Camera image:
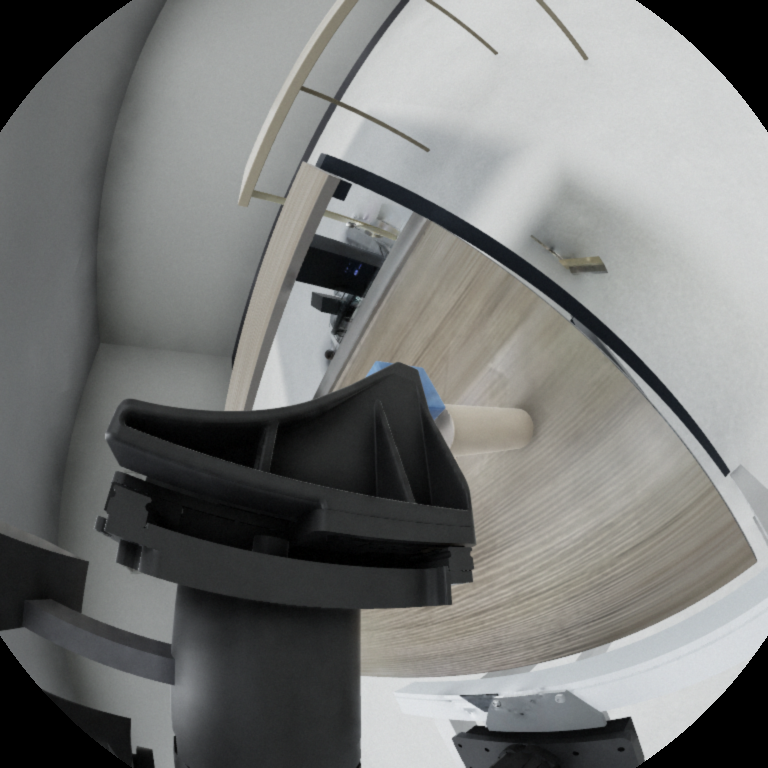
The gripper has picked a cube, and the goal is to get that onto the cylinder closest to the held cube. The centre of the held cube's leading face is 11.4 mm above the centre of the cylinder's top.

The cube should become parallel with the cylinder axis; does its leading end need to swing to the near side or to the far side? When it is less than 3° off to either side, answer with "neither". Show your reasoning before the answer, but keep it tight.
If it were straight, the cube would be seen about 48° from end-on
It's seen about 49° from end-on
Its tail end leans 49 - 48 = 1° to the far side, so its leading end points to the near side
=> neither
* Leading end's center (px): (418, 405)
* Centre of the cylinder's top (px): (433, 431)
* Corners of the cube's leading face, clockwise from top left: (423, 366), (446, 407), (413, 443), (395, 403)
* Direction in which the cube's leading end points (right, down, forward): [0.82, 0.08, 0.57]
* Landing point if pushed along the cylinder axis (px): (434, 406)
